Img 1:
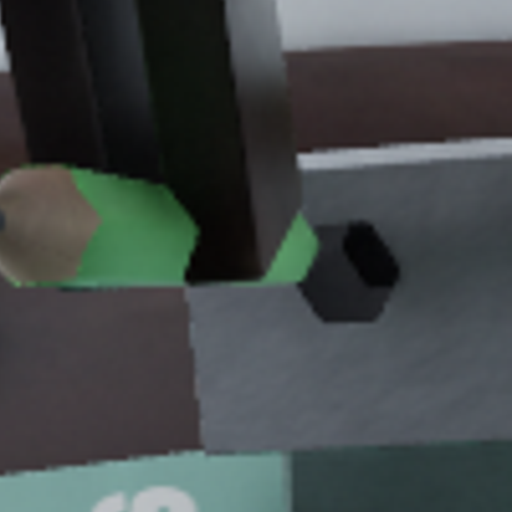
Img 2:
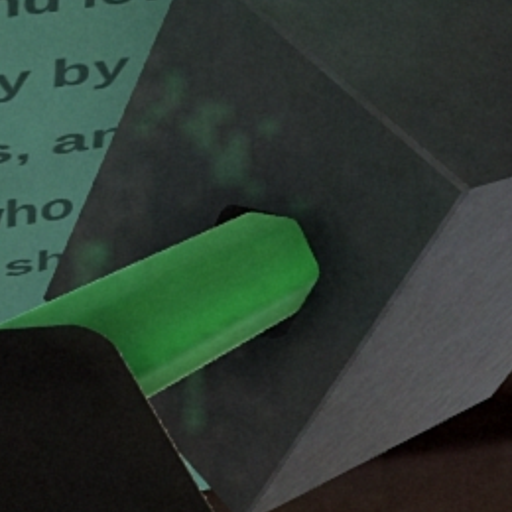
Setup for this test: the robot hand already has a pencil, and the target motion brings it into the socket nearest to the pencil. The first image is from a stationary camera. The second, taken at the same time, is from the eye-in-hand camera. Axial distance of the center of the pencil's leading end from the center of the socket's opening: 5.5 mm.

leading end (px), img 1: (280, 247)
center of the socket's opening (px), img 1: (346, 273)
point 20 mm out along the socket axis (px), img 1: (311, 296)
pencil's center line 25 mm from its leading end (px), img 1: (224, 242)
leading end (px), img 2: (273, 261)
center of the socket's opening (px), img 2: (253, 271)
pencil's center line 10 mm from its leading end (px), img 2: (200, 299)
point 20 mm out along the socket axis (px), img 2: (87, 322)
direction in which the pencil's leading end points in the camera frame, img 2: [0.62, -0.32, 0.71]
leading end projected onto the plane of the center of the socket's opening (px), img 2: (314, 249)
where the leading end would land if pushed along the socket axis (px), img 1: (290, 242)

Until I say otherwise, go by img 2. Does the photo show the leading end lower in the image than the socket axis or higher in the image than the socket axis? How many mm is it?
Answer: 0.3 mm higher

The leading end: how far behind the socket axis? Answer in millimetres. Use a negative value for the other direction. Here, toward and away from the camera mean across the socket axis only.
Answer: -7.3

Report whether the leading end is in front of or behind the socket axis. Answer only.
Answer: in front

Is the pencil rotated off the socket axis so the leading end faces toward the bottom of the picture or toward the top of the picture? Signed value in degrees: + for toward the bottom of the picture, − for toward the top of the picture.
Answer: -6.2

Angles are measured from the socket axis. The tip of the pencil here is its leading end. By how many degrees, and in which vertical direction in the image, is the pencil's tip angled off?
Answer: 6.2° up

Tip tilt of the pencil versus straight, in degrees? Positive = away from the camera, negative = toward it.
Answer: +4.0°

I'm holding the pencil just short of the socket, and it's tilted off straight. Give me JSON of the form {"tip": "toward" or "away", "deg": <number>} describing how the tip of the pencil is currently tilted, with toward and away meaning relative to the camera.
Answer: {"tip": "away", "deg": 4.0}
